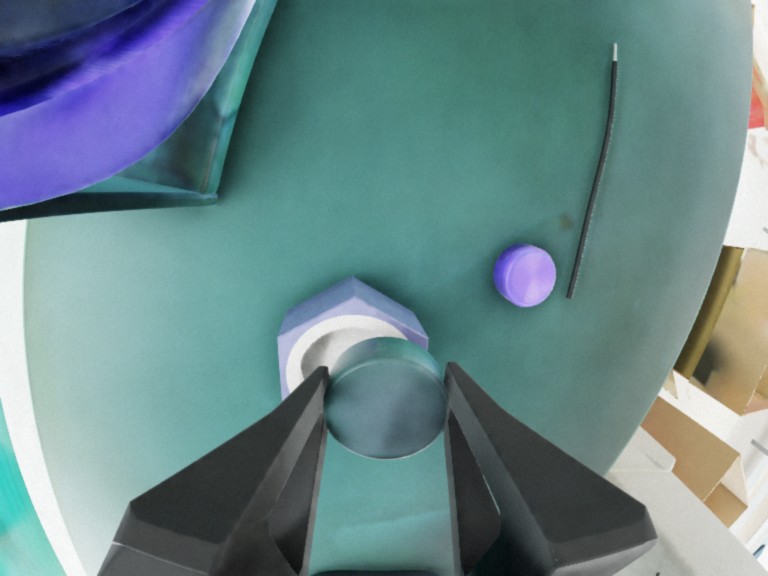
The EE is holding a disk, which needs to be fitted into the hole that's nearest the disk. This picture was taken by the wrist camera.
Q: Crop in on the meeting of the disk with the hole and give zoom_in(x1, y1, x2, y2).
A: zoom_in(260, 200, 570, 510)
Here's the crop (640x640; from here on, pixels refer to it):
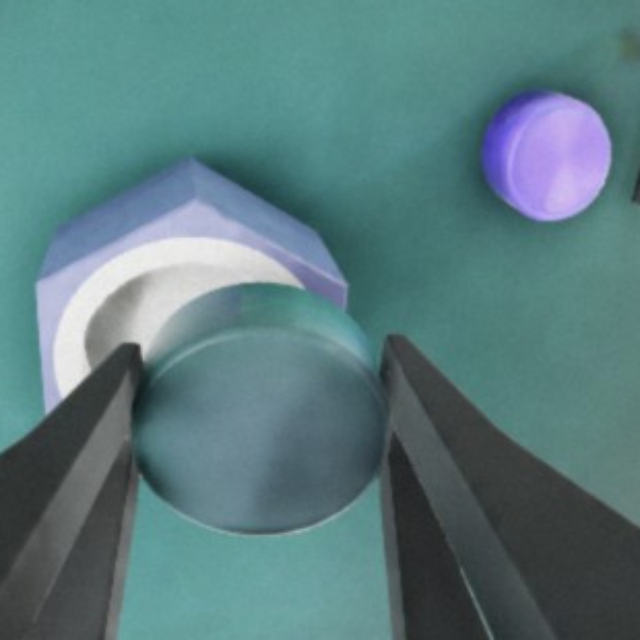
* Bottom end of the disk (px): (259, 388)
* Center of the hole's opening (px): (192, 366)
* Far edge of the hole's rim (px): (209, 454)
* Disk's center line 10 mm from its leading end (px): (259, 423)
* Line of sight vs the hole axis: 30°
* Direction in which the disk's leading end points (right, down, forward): [0.00, -0.28, 0.96]
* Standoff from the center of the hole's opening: 11.7 mm
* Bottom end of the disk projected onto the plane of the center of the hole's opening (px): (251, 353)
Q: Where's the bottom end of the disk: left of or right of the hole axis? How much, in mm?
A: 10.6 mm right
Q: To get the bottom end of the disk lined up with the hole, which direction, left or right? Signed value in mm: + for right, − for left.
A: -10.6
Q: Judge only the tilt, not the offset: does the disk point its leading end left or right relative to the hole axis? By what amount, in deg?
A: 7° right
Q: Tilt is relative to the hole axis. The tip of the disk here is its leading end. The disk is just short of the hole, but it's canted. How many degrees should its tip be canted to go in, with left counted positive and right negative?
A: +7°
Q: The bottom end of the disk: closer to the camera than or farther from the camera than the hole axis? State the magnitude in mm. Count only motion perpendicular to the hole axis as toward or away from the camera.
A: 0.6 mm closer
